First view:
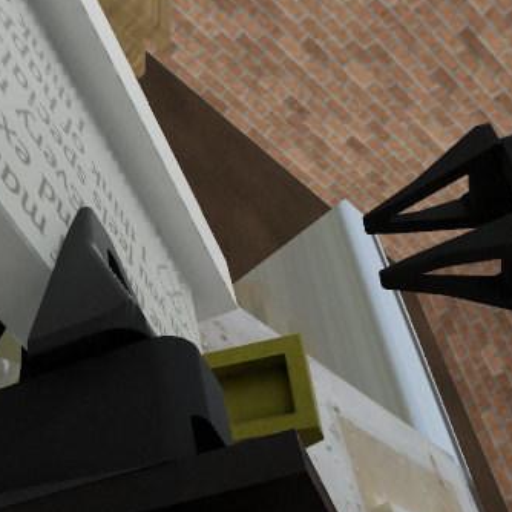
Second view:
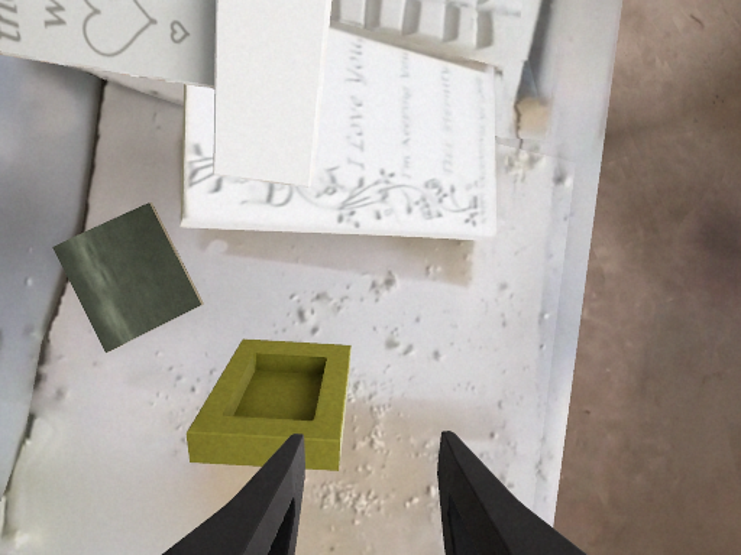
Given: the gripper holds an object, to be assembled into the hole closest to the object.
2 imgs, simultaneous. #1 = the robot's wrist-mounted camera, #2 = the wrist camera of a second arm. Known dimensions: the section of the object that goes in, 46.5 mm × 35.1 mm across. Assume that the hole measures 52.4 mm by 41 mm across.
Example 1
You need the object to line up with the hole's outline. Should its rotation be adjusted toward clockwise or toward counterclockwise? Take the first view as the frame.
It should be adjusted toward clockwise.

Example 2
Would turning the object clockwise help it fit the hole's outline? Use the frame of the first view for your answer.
Yes.

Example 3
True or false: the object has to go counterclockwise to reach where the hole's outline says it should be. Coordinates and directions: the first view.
False.

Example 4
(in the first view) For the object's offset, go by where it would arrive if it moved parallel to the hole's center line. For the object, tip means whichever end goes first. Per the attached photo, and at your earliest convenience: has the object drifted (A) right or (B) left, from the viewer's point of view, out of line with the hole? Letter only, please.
B

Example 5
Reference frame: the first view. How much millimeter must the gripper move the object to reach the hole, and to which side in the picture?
3 mm to the right

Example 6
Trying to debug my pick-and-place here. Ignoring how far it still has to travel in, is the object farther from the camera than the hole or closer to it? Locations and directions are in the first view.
Closer

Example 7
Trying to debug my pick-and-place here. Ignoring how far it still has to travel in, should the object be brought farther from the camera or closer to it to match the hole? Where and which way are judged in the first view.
Farther

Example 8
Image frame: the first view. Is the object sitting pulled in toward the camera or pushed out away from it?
Pulled in toward the camera, 2 mm.

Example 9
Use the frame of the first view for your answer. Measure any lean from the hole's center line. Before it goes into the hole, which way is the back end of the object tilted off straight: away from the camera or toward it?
The back end is tilted 5° away from the camera.
